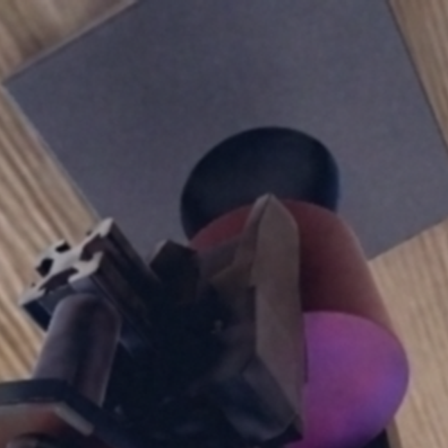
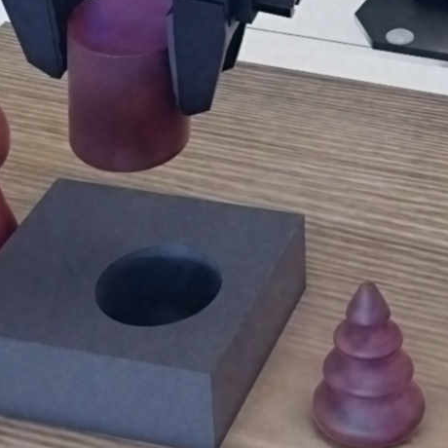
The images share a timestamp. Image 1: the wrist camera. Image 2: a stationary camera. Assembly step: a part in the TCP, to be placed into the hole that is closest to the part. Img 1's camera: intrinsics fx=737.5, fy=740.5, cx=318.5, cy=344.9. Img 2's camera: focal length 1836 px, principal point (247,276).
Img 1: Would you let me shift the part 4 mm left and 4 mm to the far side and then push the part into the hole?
No. That move goes the wrong way. Swing the part's tail end 6° to the near side, pivoting on its leading end. Move the part 4 mm right and 4 mm to the far side. Then slide it straight in.
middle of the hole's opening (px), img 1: (262,202)
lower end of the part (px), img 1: (265,279)
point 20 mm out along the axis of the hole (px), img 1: (269,229)
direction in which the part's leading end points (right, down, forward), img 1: [-0.18, -0.58, 0.79]
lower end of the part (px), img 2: (130,135)
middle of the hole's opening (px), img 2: (158,284)
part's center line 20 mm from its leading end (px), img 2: (130,78)
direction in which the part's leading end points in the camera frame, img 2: [-0.05, 0.79, 0.60]
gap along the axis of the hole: 55 mm
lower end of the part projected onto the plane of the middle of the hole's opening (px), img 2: (142,286)
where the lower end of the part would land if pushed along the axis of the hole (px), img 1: (245,193)
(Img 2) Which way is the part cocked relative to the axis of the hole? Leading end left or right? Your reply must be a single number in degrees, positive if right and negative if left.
-5
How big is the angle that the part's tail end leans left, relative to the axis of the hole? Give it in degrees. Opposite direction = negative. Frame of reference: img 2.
-5
